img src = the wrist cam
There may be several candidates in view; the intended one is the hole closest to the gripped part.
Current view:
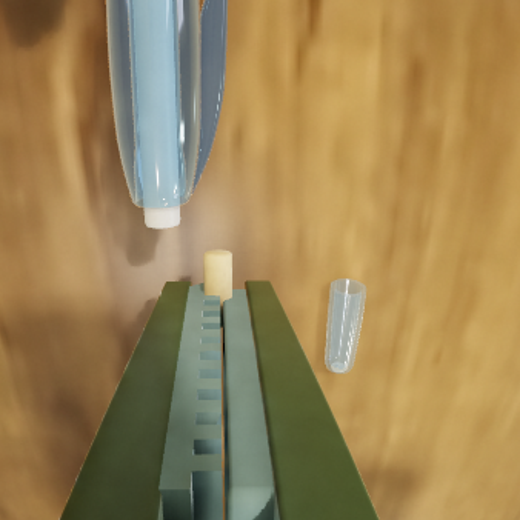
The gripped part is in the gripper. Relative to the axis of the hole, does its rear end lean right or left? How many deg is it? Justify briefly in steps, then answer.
Leading end at (217, 252)
10 mm back along its center line: (218, 327)
If it were straight, that would be at (219, 323)
The difference has a component of 1.0 px left
At about 7.63 px/mm, that's 1.0 / 7.63 = 0.1 mm
Its rear end leans asin(0.1 / 10) = 1° that way, so its leading end points right
Answer: 1 degree left
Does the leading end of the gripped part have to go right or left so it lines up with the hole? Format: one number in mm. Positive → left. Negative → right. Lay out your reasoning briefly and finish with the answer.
Leading end at (217, 252), hole at (162, 223)
Gap along the axis ≈ 4.1 mm
Pushed straight in, it lands at (217, 221)
Its miss has a component of 54.4 px right
Scale that way ≈ 8.27 px/mm
Offset = 54.4 / 8.27 = 6.6 mm
Answer: 6.6
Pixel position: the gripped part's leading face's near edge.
(218, 255)
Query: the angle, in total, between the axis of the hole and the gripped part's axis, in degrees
8
